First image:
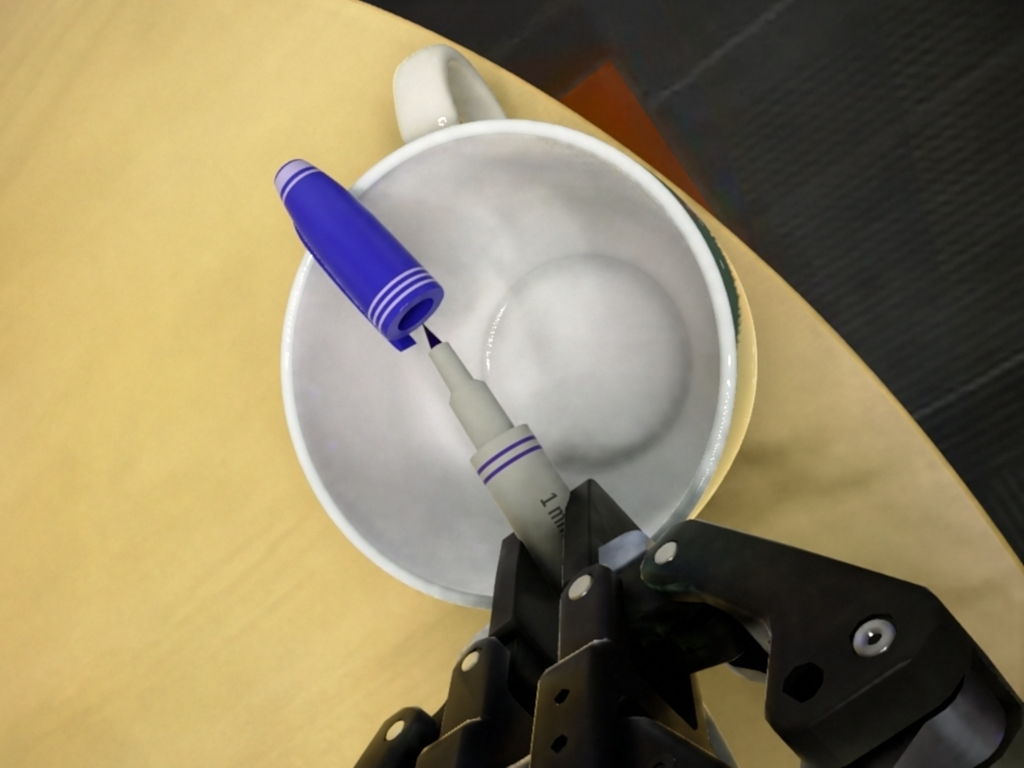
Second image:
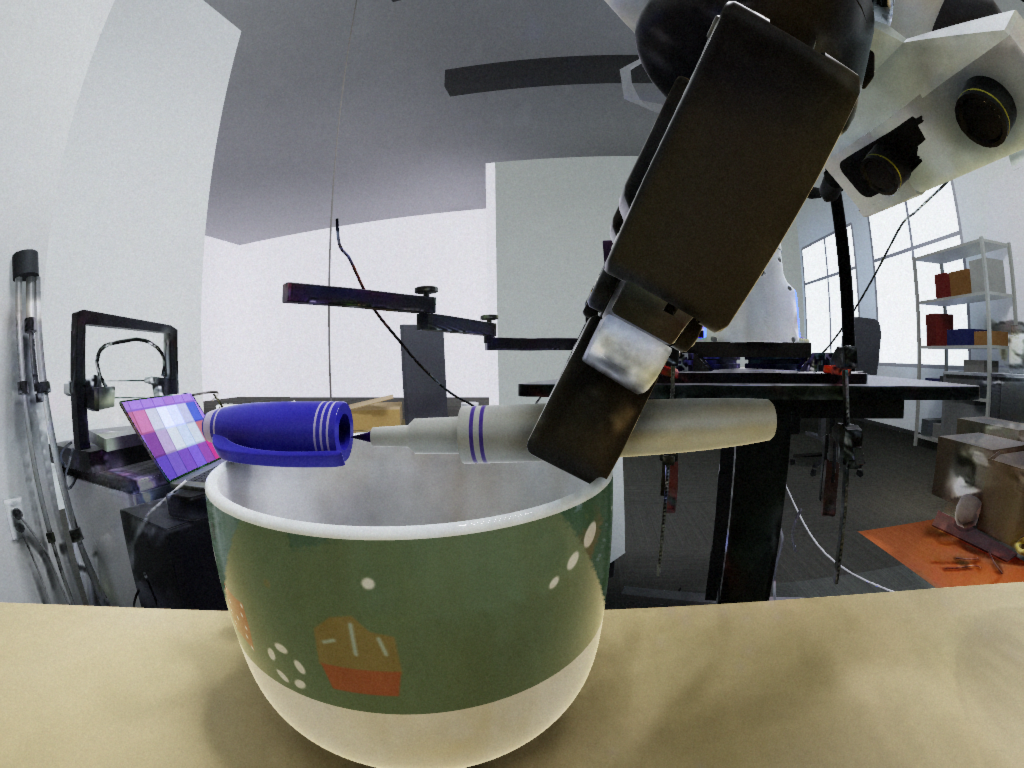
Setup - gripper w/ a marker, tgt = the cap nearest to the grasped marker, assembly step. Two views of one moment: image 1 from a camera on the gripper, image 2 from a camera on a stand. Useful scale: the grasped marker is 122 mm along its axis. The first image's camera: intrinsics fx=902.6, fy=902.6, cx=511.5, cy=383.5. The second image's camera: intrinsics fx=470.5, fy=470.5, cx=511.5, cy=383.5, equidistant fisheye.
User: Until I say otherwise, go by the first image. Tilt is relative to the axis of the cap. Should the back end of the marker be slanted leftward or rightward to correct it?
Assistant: It should be slanted rightward.
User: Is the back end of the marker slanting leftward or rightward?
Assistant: It slants leftward.
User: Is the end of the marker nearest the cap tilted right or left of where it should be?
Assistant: right
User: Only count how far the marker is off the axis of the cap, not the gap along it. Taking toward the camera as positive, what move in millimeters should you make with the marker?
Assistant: 1.5 mm
